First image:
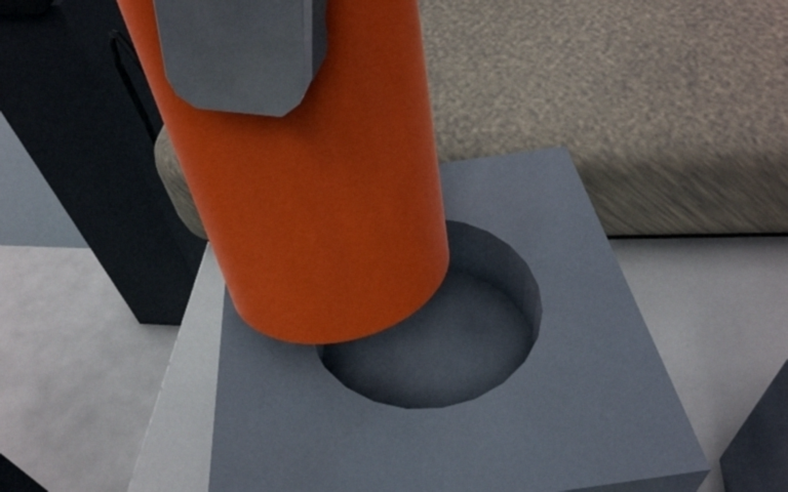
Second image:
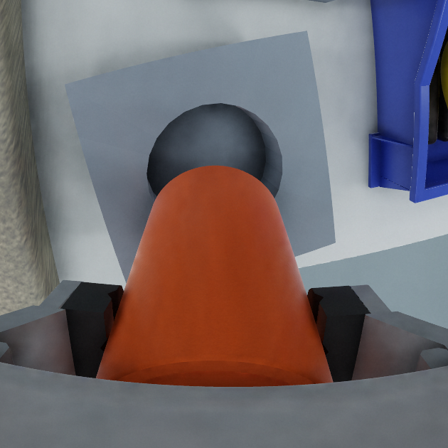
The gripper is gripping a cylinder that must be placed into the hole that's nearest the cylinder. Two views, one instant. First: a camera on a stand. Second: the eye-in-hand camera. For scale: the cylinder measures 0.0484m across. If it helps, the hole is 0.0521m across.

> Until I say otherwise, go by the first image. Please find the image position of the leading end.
(340, 268)

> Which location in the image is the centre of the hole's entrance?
(422, 302)

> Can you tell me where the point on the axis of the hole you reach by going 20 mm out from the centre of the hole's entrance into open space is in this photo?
(417, 243)

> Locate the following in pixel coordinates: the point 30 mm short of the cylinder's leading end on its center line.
(310, 148)

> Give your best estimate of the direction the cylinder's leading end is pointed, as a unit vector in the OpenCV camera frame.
[0.15, 0.80, 0.58]

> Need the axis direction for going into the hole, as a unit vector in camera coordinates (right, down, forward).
[0.09, 0.66, 0.74]

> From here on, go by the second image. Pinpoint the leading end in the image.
(215, 226)

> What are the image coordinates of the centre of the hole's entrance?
(217, 173)

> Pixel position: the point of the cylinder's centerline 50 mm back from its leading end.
(214, 317)

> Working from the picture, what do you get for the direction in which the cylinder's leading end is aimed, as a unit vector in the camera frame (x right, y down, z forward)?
[0.02, -0.34, 0.94]

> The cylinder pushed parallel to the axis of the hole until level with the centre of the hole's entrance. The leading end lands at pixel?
(210, 218)

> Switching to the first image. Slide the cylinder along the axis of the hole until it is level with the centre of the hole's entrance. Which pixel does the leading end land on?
(346, 291)

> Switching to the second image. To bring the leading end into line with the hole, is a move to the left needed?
no

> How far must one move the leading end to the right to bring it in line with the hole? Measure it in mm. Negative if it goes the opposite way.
+2

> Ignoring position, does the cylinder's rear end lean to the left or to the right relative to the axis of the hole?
left

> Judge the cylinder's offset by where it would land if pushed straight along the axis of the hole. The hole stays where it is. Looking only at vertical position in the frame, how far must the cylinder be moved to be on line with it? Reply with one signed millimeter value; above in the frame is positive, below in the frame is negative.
+18 mm

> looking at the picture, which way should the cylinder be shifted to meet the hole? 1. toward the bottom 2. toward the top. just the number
2

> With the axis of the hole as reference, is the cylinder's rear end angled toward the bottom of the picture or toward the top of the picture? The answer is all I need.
down

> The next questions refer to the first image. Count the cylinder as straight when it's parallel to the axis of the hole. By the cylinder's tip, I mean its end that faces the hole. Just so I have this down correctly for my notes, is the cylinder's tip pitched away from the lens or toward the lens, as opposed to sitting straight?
Toward

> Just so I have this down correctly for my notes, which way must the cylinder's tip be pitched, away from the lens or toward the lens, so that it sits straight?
Away
